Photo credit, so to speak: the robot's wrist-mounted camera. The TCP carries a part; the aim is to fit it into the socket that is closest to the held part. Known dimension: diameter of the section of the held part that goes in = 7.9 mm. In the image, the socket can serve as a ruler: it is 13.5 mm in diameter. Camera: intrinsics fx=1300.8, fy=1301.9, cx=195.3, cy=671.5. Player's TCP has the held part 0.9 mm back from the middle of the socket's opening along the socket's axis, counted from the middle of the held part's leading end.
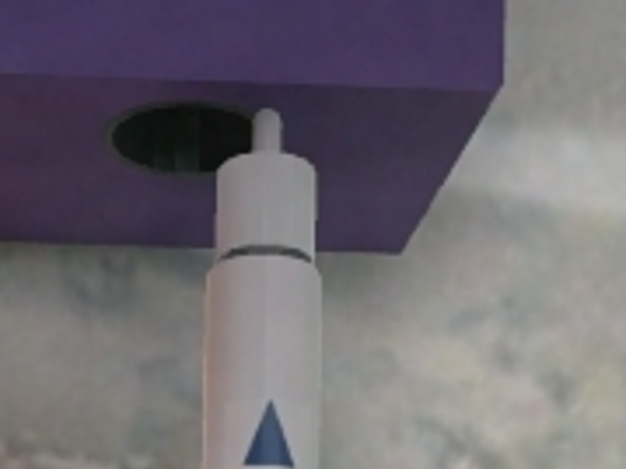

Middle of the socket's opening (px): (189, 141)
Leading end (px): (267, 110)
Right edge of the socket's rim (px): (267, 142)
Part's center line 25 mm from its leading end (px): (262, 410)
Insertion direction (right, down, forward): [0.01, -1.00, 0.02]
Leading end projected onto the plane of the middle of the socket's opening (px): (267, 99)

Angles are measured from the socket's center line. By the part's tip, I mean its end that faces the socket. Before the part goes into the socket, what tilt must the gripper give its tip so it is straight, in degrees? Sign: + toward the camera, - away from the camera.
+5°

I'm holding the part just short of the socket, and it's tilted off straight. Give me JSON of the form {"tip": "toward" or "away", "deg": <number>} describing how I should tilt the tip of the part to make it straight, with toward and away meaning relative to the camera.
{"tip": "toward", "deg": 5}

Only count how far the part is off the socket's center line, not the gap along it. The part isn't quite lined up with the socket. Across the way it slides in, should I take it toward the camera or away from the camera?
away

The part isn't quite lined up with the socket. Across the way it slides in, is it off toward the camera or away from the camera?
toward
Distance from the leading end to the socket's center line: 10.4 mm
